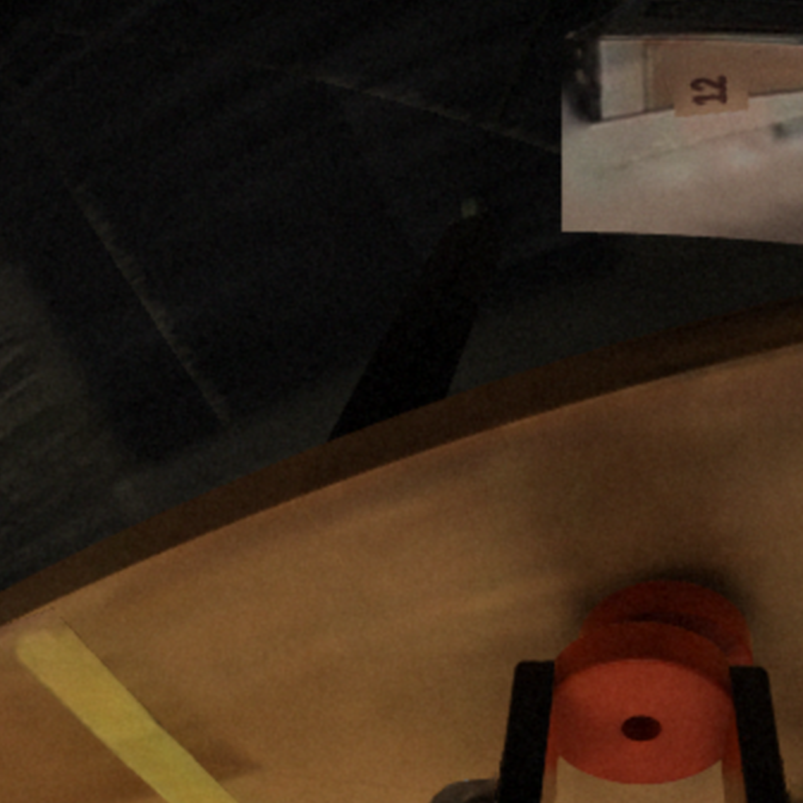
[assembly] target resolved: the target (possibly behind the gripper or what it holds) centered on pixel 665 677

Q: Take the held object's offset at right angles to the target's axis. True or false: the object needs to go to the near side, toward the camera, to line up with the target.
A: False
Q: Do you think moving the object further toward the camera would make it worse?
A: Yes
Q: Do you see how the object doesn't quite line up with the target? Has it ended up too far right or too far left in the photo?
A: It's ended up too far left.
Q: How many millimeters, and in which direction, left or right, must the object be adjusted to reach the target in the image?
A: 4.6 mm, right
